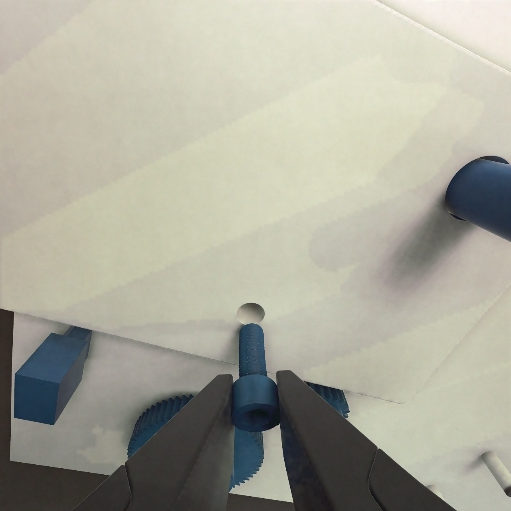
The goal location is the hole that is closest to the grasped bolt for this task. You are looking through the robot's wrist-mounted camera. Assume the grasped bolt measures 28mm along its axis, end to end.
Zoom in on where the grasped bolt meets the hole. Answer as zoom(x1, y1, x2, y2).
zoom(140, 250, 310, 420)
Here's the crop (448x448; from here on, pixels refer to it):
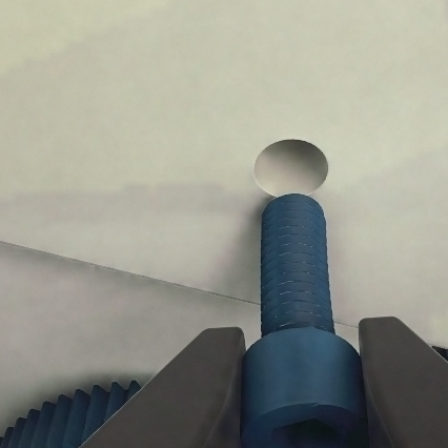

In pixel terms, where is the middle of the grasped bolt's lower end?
(293,217)

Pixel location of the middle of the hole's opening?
(291,170)

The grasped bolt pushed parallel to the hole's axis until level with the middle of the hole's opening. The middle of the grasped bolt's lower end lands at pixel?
(292,205)

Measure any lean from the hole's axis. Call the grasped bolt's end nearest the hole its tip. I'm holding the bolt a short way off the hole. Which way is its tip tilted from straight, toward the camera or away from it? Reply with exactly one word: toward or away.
toward

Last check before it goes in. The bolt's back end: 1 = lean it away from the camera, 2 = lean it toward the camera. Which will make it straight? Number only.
2

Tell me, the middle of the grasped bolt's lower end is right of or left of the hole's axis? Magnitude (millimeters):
0 mm

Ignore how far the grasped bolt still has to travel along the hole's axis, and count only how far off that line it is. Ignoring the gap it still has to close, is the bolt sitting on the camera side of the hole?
No

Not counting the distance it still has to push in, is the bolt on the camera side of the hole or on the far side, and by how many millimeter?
On the far side, 6 mm.

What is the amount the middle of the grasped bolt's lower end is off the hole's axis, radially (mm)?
6 mm
